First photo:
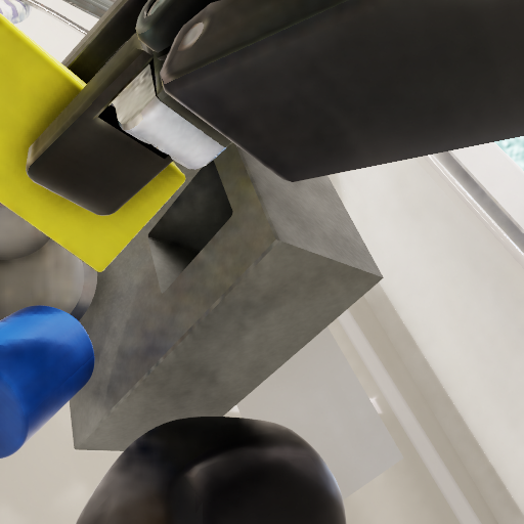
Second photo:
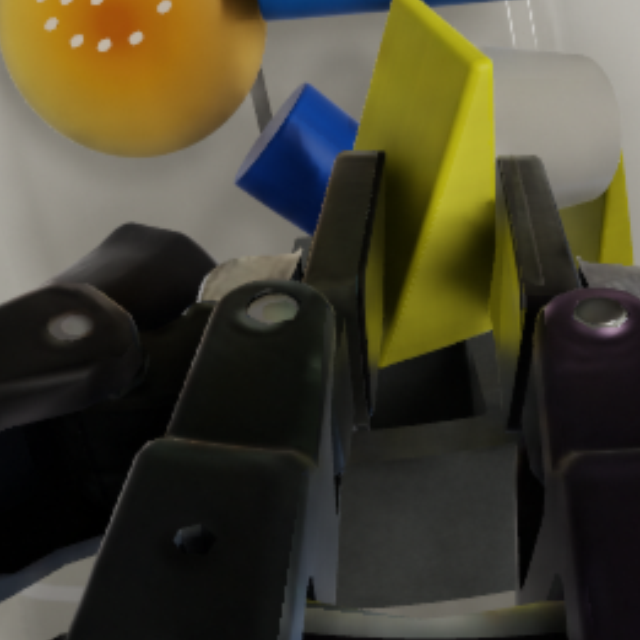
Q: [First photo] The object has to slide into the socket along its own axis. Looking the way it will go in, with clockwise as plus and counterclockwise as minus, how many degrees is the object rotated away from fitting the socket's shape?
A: -16°

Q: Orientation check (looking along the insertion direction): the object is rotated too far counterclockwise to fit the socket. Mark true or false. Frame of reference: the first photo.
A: True

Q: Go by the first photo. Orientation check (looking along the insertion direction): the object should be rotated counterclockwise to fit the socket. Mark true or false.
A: False

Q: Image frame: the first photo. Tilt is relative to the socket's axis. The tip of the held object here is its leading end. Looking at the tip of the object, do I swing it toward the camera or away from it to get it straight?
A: Toward

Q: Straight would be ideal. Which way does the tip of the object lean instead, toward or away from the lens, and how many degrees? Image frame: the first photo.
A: Away from the lens, 9°

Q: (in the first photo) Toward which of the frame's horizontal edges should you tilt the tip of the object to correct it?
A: Toward the top edge
